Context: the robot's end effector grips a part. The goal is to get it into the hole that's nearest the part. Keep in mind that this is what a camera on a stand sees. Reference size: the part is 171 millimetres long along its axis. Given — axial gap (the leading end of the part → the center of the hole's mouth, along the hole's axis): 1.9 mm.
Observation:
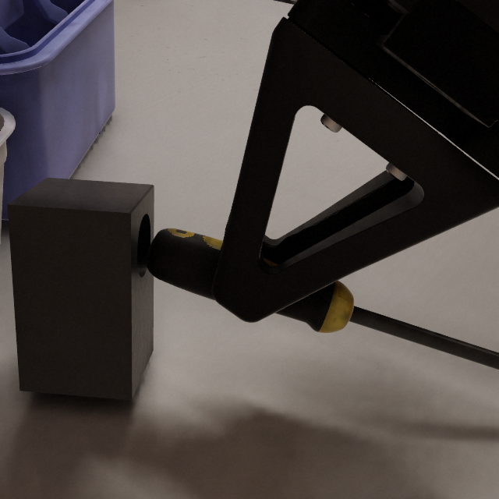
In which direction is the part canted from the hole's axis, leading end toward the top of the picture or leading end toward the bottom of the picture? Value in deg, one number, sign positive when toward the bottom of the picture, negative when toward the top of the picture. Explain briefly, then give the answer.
Leading end at (150, 248)
50 mm back along its center line: (309, 299)
If it were straight, that would be at (318, 260)
The difference has a component of 40.3 px toward the bottom of the picture
At about 3.37 px/mm, that's 40.3 / 3.37 = 12.0 mm
Its rear end leans asin(12.0 / 50) = 14° that way, so its leading end points toward the top of the picture
=> -14
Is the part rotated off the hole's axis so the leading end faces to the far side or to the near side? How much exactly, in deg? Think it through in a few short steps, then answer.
If it were straight, the part would be seen about 79° from end-on
It's seen about 83° from end-on
Its rear end leans 83 - 79 = 4° to the far side, so its leading end points to the near side
=> near side, 4 degrees
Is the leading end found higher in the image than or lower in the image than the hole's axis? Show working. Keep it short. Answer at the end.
Leading end at (150, 248), hole at (144, 245)
Gap along the axis ≈ 1.9 mm
Pushed straight in, it lands at (143, 247)
Its miss has a component of 2.3 px toward the bottom of the picture
Scale that way ≈ 3.35 px/mm
Offset = 2.3 / 3.35 = 0.7 mm
=> lower
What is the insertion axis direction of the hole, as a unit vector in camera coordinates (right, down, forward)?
[-1.00, -0.07, 0.06]
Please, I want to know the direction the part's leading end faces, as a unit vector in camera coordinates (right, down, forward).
[-0.95, -0.31, -0.02]
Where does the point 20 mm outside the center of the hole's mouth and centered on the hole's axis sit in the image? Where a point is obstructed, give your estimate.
(210, 250)
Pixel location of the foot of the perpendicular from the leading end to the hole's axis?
(150, 245)
